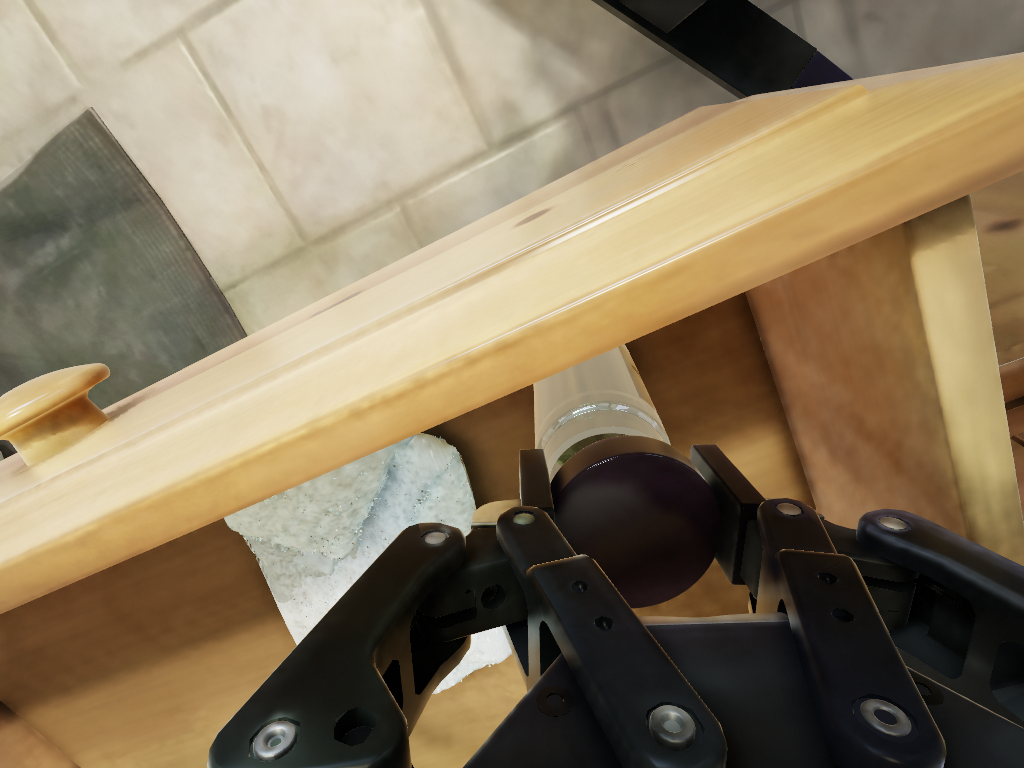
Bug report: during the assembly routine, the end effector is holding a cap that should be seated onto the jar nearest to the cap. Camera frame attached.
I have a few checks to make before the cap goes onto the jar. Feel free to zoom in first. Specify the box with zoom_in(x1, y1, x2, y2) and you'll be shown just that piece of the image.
zoom_in(460, 350, 780, 670)
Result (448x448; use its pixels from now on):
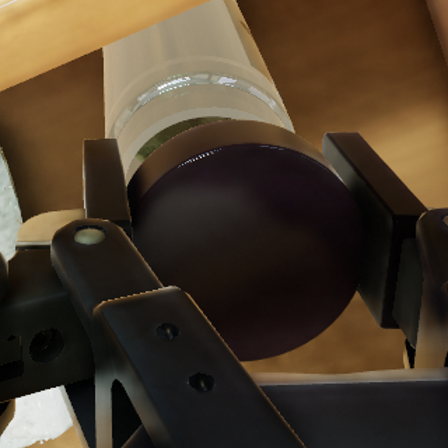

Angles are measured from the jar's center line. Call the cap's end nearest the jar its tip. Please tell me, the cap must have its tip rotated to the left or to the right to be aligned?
To the right.

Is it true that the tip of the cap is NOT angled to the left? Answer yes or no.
no

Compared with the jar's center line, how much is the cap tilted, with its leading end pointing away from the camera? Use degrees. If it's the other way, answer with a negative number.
7

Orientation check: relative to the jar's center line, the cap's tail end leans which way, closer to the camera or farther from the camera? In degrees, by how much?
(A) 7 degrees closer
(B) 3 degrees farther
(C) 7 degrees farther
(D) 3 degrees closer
A

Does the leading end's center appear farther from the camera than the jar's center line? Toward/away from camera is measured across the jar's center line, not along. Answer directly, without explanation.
Yes

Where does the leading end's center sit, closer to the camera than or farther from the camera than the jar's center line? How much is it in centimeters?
Farther, 0.16 cm
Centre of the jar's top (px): (207, 190)
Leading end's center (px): (231, 225)
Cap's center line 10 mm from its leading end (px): (242, 253)
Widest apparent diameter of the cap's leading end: 231 px
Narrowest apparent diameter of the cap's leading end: 203 px
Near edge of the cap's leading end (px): (207, 122)
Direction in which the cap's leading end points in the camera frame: [-0.01, -0.28, 0.96]
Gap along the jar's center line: 1.06 cm
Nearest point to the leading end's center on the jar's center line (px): (214, 221)
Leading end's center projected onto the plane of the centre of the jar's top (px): (223, 194)
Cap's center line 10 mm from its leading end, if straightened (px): (239, 259)
